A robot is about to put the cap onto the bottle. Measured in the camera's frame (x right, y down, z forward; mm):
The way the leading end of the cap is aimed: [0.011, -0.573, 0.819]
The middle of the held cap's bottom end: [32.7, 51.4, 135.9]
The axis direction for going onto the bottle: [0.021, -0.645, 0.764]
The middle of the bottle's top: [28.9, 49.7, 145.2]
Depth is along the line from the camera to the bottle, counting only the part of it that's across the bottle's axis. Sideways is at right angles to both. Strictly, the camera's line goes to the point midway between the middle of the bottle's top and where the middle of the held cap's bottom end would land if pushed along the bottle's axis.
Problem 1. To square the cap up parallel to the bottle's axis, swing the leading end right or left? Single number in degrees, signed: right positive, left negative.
2
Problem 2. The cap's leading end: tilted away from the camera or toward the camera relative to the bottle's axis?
away
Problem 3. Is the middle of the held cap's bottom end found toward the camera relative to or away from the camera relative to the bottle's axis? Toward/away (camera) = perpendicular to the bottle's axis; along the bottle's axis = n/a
toward
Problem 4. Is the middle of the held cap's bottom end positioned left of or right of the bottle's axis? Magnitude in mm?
right, 4.8 mm
